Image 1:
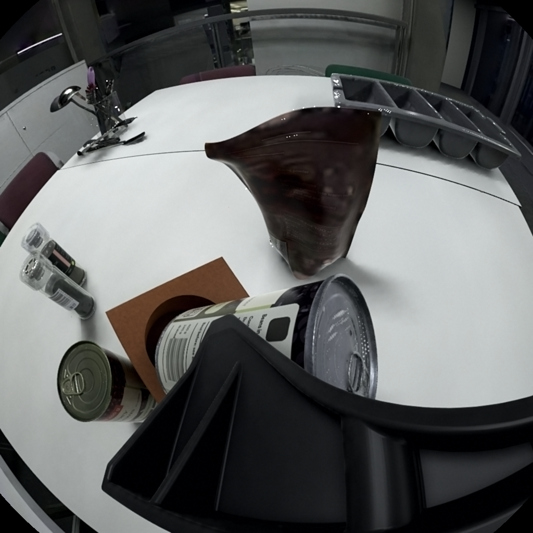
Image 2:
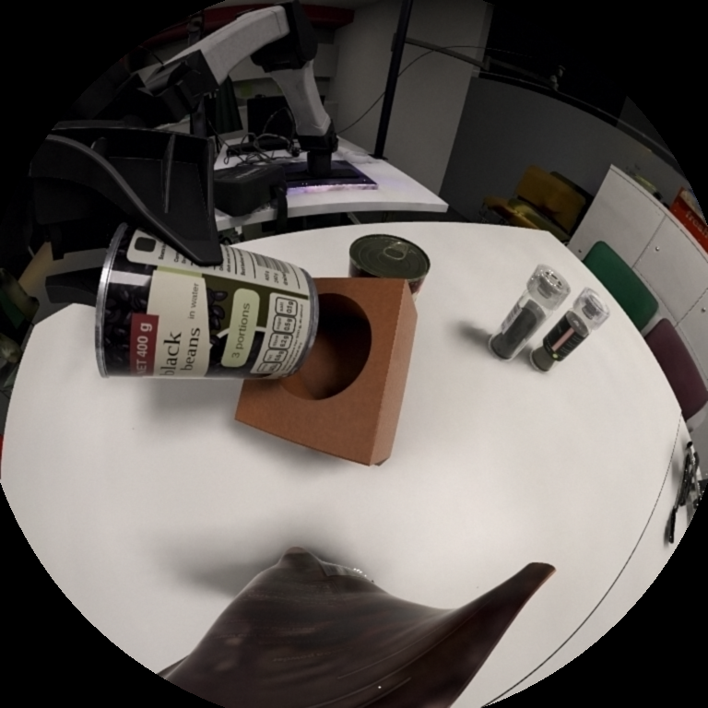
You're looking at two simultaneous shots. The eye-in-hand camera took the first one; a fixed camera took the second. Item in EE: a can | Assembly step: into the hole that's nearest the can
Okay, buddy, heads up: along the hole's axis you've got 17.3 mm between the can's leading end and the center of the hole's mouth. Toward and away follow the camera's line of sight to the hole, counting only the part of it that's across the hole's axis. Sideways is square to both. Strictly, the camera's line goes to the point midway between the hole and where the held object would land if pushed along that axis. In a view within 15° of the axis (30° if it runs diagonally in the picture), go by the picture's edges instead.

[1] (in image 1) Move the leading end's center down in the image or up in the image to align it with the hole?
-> Up
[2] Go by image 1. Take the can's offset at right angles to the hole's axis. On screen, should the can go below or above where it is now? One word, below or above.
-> above
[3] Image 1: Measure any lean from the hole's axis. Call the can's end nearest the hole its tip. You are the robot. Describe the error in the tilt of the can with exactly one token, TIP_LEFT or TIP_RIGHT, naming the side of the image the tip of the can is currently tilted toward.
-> TIP_LEFT
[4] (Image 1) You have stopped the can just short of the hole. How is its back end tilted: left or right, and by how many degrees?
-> Right, 25.0°
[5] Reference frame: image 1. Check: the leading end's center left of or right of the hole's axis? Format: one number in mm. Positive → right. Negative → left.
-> 6
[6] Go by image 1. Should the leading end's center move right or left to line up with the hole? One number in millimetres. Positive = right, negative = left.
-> -6
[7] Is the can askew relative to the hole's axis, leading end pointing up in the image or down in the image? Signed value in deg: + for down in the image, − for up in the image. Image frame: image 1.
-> -5.9
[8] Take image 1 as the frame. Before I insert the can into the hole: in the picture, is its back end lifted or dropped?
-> Dropped
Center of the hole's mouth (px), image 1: (192, 339)
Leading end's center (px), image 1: (201, 360)
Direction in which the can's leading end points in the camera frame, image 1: [-0.77, 0.24, 0.59]
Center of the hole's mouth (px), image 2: (316, 343)
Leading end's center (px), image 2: (284, 321)
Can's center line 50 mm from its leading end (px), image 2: (208, 311)
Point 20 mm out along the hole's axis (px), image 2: (301, 332)
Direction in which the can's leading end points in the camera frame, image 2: [0.68, 0.05, 0.73]
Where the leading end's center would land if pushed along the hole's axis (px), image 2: (297, 330)
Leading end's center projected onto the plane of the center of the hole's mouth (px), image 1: (197, 363)
